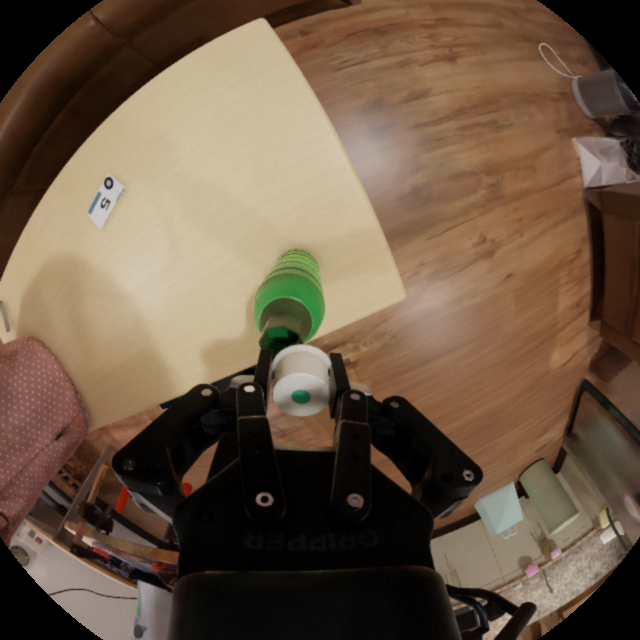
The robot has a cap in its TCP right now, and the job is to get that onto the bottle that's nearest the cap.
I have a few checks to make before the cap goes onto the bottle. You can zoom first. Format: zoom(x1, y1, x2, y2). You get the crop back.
zoom(240, 310, 380, 450)
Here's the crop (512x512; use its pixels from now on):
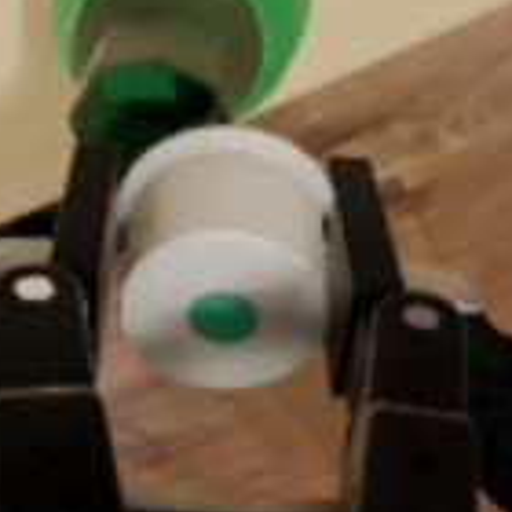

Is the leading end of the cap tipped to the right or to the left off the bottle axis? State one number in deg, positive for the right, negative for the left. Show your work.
Leading end at (226, 219)
20 mm back along its center line: (223, 302)
If it were straight, that would be at (222, 298)
The difference has a component of 1.0 px to the right
At about 7.02 px/mm, that's 1.0 / 7.02 = 0.1 mm
Its back end leans asin(0.1 / 20) = 0° that way
Answer: 0

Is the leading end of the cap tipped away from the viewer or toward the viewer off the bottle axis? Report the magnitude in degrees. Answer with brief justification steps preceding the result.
If it were straight, the cap would be seen about 34° from end-on
It's seen about 36° from end-on
Its back end leans 36 - 34 = 2° away from the viewer, so its leading end points toward the viewer
Answer: 2 degrees toward

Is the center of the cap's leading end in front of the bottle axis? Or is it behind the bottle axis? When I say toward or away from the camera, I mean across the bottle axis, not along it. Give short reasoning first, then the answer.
Leading end at (226, 219), bottle at (150, 129)
Gap along the axis ≈ 18.1 mm
Pushed straight on, it lands at (230, 161)
Its miss has a component of 21.2 px away from the viewer
Scale that way ≈ 4.95 px/mm
Offset = 21.2 / 4.95 = 4.3 mm
Answer: Behind

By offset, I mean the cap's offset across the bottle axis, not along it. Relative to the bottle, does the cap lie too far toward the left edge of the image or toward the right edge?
It lies too far toward the right edge.

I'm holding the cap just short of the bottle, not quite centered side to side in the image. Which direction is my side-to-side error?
Rightward.

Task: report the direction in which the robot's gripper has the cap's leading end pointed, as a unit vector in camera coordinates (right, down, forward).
[-0.03, -0.43, 0.90]

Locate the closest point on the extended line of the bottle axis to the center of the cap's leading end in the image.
(139, 185)
